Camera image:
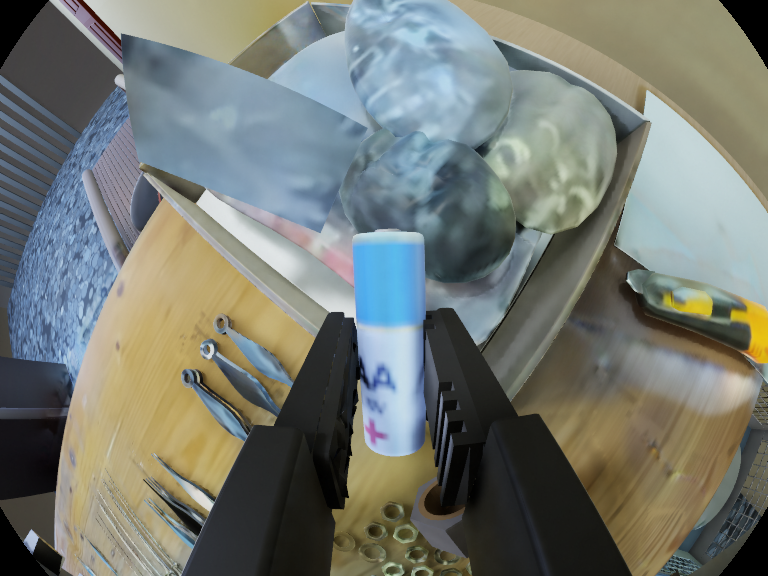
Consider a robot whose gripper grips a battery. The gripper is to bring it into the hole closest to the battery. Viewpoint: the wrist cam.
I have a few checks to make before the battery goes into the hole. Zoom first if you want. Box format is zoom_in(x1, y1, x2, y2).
zoom_in(200, 176, 600, 576)
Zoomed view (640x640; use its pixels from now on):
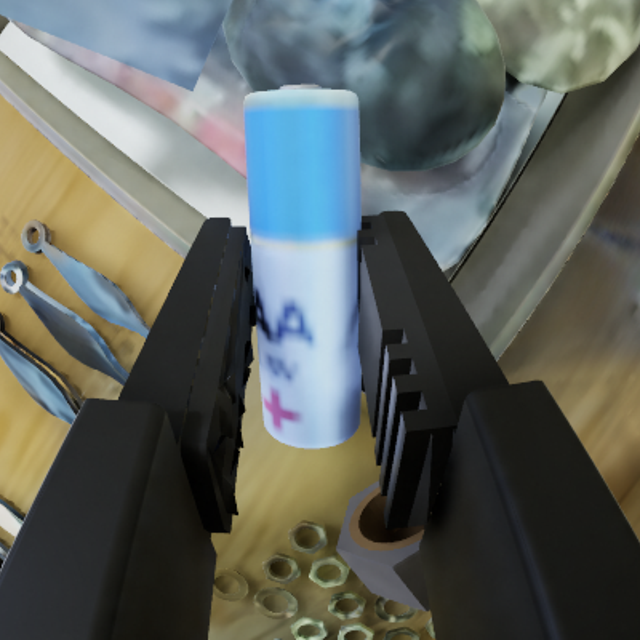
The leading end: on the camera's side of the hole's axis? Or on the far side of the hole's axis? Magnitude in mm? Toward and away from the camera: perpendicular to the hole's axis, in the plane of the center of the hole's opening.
Camera's side, 5.9 mm
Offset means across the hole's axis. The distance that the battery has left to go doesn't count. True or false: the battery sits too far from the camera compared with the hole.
False
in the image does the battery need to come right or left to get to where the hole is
right
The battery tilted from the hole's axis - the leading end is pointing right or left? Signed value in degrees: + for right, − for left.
-24
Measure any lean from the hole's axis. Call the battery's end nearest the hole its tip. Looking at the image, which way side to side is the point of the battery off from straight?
Left
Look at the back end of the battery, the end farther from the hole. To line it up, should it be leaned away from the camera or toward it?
Away
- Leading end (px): (312, 425)
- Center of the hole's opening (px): (401, 509)
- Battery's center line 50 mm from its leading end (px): (301, 93)
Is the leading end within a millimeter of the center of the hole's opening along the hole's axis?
No
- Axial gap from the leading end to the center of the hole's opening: 30.1 mm
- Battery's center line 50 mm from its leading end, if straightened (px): (148, 141)
